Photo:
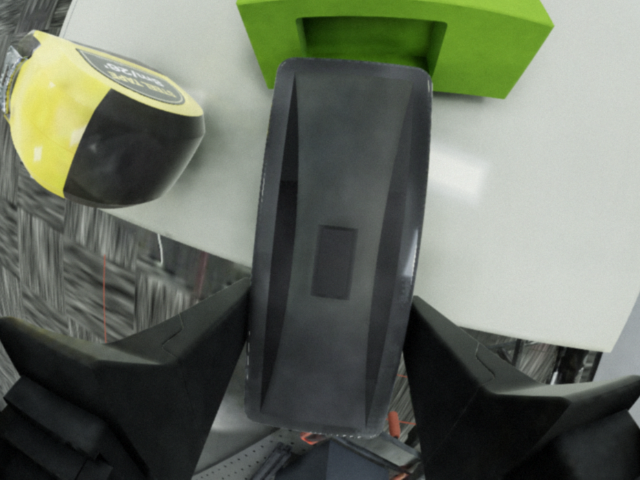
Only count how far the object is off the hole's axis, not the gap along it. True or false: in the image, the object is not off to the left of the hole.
False
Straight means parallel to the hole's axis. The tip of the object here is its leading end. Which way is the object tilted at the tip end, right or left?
Right
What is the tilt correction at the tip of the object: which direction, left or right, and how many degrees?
Left, 6.2°
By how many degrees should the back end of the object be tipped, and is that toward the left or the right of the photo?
6.2°, toward the right.
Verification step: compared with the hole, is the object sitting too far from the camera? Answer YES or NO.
YES
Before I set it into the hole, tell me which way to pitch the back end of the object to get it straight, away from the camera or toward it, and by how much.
Toward the camera by 14.0°
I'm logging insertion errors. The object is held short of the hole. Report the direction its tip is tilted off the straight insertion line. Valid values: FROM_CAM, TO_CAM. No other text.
TO_CAM
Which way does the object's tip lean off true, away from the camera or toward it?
Toward
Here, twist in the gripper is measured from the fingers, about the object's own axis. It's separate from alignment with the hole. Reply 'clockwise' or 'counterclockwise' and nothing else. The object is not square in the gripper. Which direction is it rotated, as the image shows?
counterclockwise
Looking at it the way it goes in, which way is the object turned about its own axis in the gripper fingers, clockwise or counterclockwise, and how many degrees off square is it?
4.6° counterclockwise
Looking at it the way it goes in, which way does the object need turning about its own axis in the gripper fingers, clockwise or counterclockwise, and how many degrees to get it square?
4.6° clockwise
